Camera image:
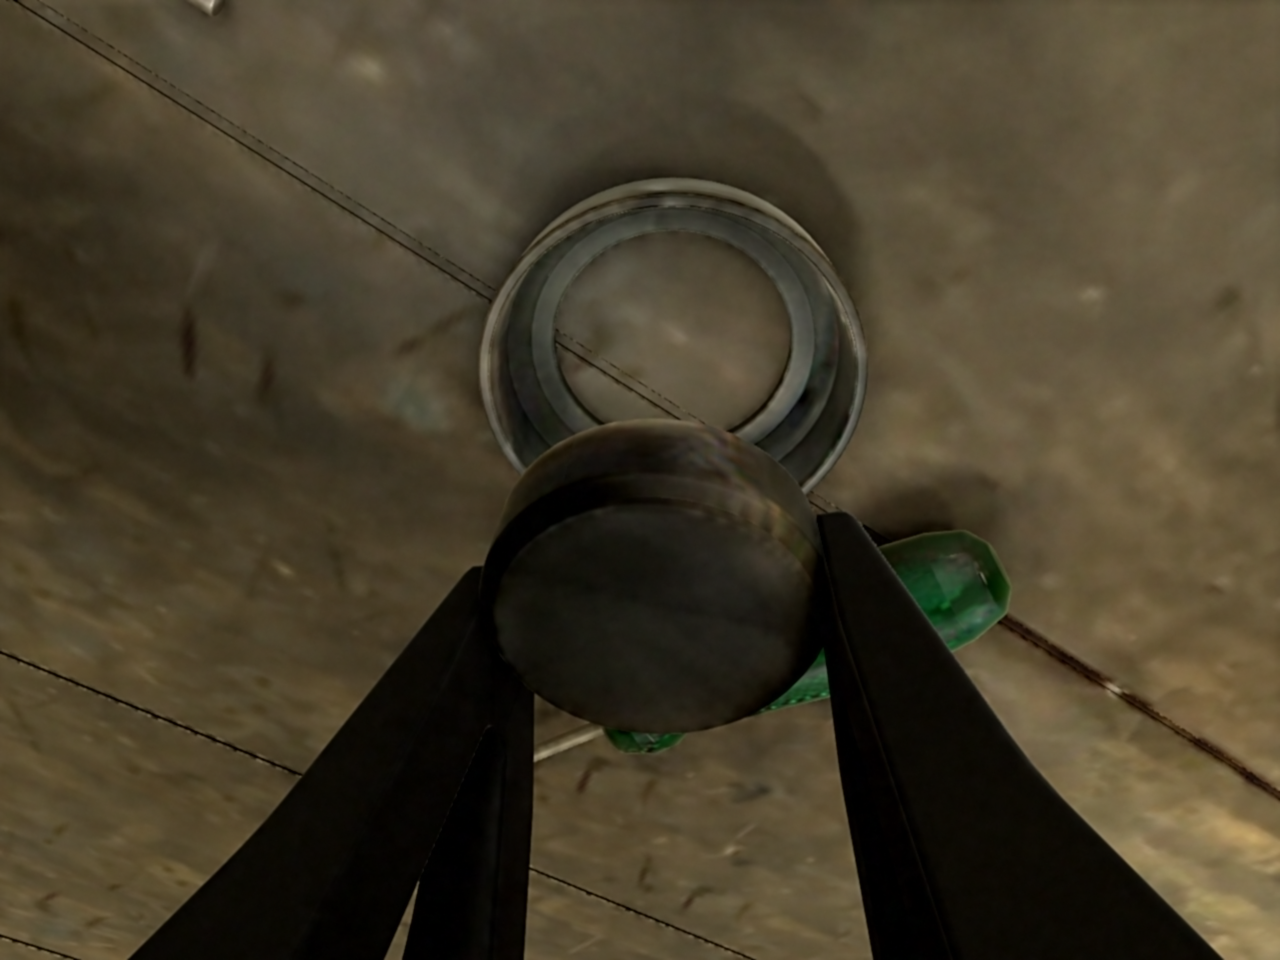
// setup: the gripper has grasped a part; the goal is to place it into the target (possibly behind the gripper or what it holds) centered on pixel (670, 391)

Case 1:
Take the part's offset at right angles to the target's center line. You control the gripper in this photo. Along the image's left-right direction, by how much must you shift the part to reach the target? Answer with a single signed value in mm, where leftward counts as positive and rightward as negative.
-1.0 mm
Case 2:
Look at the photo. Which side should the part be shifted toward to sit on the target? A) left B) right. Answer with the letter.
B
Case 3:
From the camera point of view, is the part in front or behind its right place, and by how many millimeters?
In front, 11.5 mm
